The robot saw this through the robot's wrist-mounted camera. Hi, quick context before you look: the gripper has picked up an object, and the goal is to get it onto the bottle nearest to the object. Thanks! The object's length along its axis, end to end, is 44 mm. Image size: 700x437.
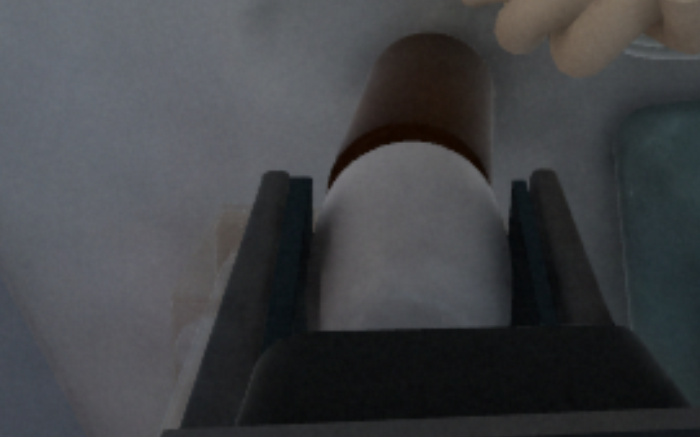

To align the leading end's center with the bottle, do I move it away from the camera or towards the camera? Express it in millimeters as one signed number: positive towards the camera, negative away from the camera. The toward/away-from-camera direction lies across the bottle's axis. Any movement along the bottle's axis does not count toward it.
-8.4
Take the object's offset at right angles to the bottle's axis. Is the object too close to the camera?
Yes.
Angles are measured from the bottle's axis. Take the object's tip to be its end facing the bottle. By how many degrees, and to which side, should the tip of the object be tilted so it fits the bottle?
3.1° to the right
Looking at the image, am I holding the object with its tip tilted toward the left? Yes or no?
Yes
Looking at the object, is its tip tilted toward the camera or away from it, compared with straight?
away
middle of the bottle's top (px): [409, 206]
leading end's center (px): [410, 227]
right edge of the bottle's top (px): [487, 217]
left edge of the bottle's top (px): [330, 195]
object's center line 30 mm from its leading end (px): [410, 310]
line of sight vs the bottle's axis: 29.2°
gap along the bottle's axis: 22.1 mm
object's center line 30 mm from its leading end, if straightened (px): [392, 344]
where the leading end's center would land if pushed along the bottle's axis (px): [419, 166]
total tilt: 10.4°
